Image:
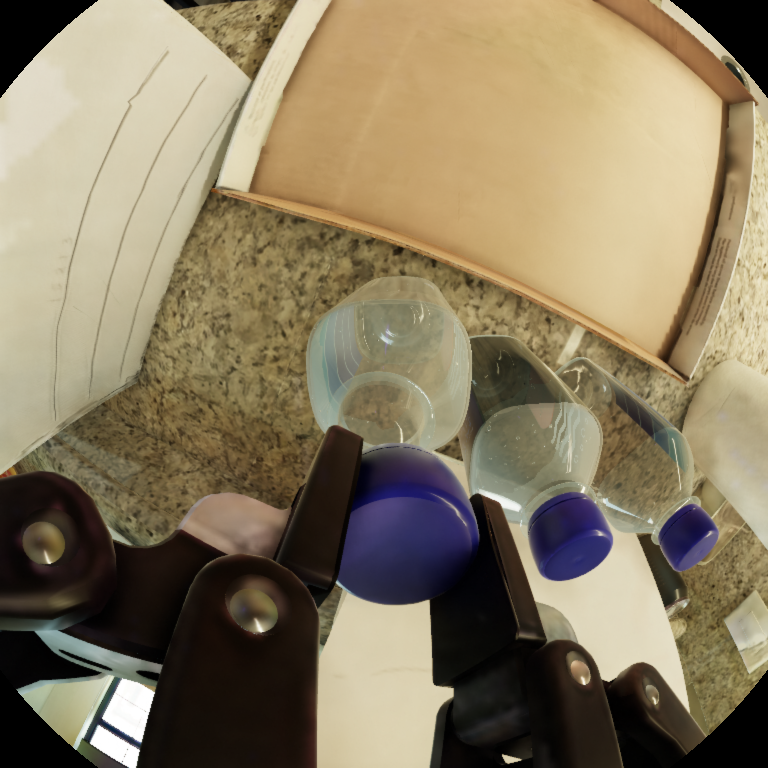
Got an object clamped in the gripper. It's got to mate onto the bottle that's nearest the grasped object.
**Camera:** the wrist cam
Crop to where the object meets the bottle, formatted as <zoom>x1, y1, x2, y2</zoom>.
<zoom>260, 360, 540, 640</zoom>
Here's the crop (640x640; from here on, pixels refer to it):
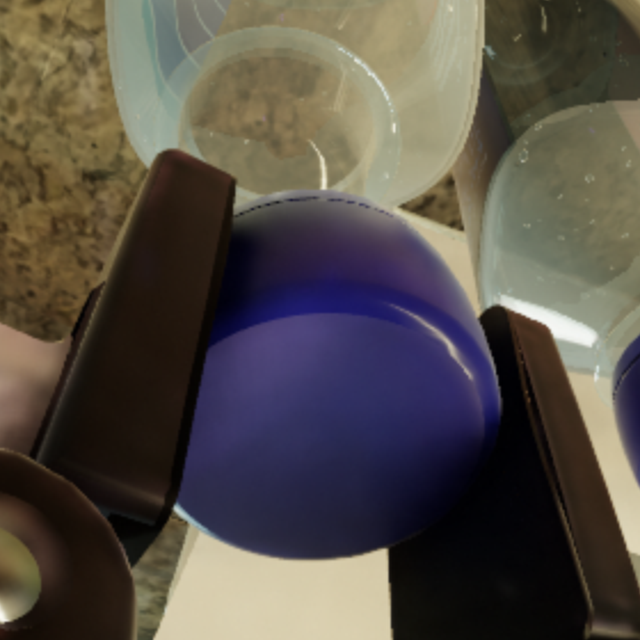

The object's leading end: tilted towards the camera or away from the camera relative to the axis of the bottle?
Away

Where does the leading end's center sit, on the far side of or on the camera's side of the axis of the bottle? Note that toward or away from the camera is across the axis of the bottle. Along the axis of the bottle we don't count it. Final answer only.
Far side

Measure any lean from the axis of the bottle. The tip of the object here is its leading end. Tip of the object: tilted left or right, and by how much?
Left by 4°

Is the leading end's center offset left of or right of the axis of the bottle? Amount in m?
0.006 m right

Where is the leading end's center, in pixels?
(308, 315)

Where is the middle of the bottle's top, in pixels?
(259, 226)

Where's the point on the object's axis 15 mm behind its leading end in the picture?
(316, 402)

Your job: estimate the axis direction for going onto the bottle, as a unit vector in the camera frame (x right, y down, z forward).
[0.08, -0.39, 0.92]

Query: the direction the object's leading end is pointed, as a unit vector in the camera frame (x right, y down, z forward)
[-0.01, -0.18, 0.98]

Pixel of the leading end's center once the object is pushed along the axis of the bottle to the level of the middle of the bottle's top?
(313, 251)

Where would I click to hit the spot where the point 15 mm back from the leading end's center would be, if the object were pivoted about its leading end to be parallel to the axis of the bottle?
(298, 428)

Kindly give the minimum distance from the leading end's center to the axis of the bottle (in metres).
0.007
